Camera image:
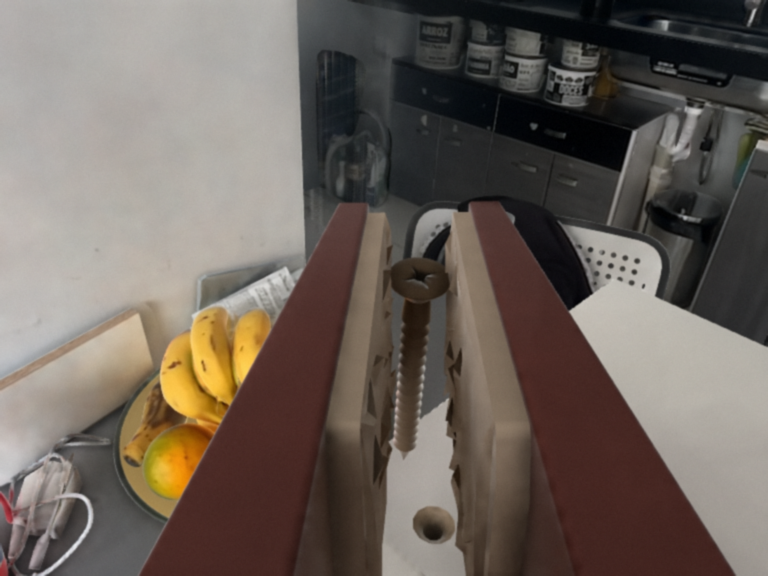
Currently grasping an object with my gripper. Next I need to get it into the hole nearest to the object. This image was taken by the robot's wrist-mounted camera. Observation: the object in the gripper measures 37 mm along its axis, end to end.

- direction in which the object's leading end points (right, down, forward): [-0.03, 0.76, 0.65]
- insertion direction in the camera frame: [-0.04, 0.83, 0.55]
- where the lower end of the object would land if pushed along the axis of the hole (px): (395, 543)
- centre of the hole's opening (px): (433, 524)
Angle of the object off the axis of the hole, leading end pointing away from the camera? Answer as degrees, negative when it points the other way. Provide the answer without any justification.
+6.6
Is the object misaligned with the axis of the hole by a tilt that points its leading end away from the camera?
yes
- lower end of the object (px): (403, 460)
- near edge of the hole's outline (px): (432, 540)
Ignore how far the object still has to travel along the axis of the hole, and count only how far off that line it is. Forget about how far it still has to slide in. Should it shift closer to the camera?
No
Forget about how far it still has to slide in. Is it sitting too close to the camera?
Yes
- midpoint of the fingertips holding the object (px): (418, 296)
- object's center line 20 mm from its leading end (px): (411, 373)
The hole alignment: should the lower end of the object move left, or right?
right
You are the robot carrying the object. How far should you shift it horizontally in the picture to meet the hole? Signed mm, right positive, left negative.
+6.3 mm
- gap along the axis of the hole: 21.6 mm
